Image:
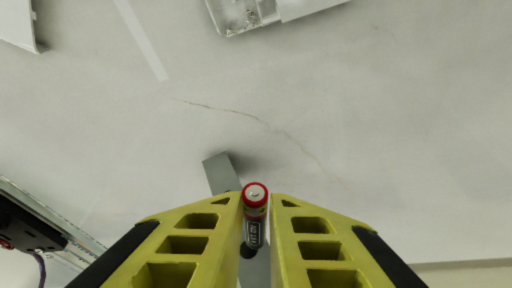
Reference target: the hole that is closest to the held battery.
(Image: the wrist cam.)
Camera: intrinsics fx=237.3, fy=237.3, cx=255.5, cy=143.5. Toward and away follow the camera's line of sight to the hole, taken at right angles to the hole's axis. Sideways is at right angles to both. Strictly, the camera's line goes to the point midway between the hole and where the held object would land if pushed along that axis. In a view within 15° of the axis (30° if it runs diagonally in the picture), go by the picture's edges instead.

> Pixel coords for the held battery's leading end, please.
[255, 239]
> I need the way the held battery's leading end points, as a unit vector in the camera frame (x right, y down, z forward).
[0.01, 0.69, 0.72]
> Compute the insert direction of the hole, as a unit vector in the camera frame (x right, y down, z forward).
[0.25, 0.74, 0.63]
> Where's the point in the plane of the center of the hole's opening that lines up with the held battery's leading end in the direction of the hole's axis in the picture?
[262, 253]
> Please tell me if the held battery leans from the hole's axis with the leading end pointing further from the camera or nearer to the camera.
further
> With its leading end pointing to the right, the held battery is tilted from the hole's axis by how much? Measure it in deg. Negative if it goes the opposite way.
-9.7
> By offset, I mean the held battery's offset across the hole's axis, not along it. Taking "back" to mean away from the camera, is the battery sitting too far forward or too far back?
too far forward
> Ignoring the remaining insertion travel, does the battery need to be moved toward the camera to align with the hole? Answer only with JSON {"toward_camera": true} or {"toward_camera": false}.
{"toward_camera": false}
